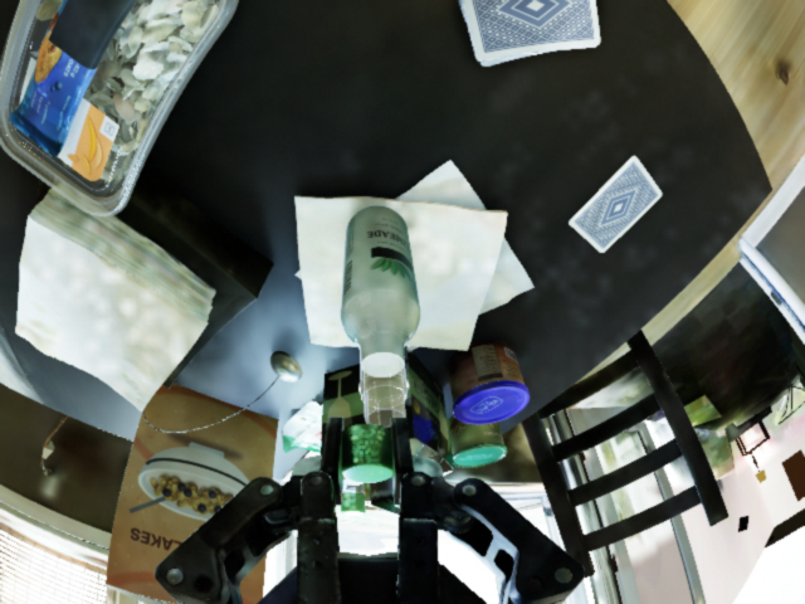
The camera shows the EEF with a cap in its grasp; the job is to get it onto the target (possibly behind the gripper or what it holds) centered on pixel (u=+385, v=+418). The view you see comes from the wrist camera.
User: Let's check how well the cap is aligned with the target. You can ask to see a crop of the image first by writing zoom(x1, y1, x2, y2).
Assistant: zoom(310, 380, 450, 520)
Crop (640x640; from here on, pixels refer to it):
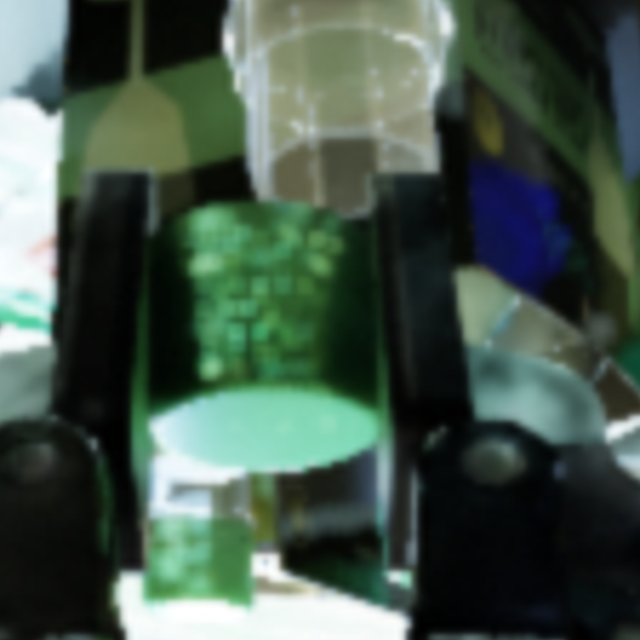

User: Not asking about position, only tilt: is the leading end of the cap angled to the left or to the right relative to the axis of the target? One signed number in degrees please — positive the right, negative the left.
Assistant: 0

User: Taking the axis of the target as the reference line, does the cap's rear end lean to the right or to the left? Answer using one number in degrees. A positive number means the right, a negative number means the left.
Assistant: 0

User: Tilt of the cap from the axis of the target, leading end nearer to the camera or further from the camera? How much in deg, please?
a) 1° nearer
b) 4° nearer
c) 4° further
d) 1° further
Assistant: c

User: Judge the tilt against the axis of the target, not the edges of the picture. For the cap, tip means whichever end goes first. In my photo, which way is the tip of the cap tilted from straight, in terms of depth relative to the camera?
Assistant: Away from the camera

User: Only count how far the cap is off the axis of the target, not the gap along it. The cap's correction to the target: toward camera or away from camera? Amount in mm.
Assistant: Toward camera, 3.6 mm.

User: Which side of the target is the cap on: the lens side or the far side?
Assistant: the far side
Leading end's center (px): (258, 259)
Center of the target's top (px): (347, 176)
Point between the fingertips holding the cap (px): (263, 237)
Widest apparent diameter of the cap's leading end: 241 px
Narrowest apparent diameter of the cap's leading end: 115 px
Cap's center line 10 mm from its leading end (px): (261, 344)
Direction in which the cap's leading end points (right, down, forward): [-0.08, -0.65, 0.76]
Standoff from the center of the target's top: 7.7 mm
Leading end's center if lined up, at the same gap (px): (350, 242)
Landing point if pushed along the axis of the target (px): (257, 193)
